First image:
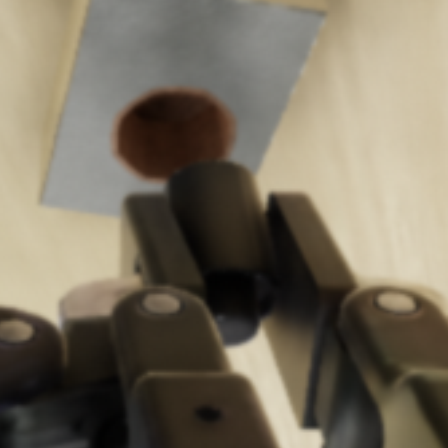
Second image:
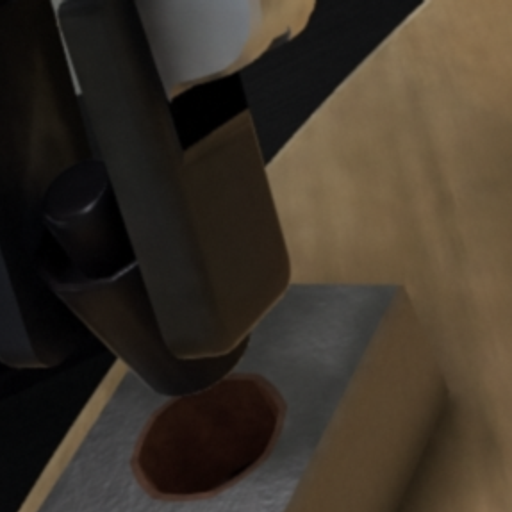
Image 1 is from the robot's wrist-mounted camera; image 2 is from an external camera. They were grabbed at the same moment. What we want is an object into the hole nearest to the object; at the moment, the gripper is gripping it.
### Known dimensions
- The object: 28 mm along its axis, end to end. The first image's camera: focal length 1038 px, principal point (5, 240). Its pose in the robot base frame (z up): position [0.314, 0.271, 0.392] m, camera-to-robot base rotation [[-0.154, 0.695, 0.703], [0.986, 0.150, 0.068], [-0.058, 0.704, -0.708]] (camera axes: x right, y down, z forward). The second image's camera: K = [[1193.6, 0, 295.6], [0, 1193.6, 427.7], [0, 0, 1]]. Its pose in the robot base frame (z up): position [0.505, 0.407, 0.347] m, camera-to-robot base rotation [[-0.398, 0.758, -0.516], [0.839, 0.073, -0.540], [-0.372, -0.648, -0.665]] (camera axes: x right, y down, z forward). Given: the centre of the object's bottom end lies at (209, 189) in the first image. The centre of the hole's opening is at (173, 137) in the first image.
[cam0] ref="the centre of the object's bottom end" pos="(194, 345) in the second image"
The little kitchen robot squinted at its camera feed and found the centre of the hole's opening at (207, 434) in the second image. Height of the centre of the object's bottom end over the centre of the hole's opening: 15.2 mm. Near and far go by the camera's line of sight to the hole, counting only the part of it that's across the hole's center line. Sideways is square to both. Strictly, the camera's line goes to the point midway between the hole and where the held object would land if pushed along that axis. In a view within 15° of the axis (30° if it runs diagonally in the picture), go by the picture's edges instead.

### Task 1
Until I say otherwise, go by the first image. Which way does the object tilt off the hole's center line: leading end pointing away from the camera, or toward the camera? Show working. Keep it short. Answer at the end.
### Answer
Leading end at (209, 189)
20 mm back along its center line: (222, 288)
If it were straight, that would be at (220, 276)
The difference has a component of 13.1 px away from the camera
At about 4.37 px/mm, that's 13.1 / 4.37 = 3.0 mm
Its tail end leans asin(3.0 / 20) = 9° that way, so its leading end points toward the camera
Answer: Toward
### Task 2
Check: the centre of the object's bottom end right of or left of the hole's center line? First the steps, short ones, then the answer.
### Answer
Leading end at (209, 189), hole at (173, 137)
Gap along the axis ≈ 15.2 mm
Pushed straight in, it lands at (202, 132)
Its miss has a component of 30.0 px right
Scale that way ≈ 5.66 px/mm
Offset = 30.0 / 5.66 = 5.3 mm
Answer: Right
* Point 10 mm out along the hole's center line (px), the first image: (176, 174)
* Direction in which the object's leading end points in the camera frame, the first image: [0.02, -0.80, 0.60]
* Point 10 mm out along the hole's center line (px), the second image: (174, 384)
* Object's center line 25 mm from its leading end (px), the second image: (93, 209)
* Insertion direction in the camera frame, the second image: [0.37, 0.65, 0.66]
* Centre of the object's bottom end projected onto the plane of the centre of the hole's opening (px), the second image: (243, 424)
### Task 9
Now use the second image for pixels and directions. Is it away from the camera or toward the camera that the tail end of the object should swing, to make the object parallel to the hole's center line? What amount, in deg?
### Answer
Away, 8°
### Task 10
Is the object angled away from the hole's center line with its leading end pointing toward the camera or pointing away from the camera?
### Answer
Away
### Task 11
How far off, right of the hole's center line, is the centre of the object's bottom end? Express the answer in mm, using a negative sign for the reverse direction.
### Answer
4.8
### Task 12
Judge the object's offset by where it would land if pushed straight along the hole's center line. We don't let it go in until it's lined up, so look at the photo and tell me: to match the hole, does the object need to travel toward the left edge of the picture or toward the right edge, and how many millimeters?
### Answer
Toward the left edge, 4.8 mm
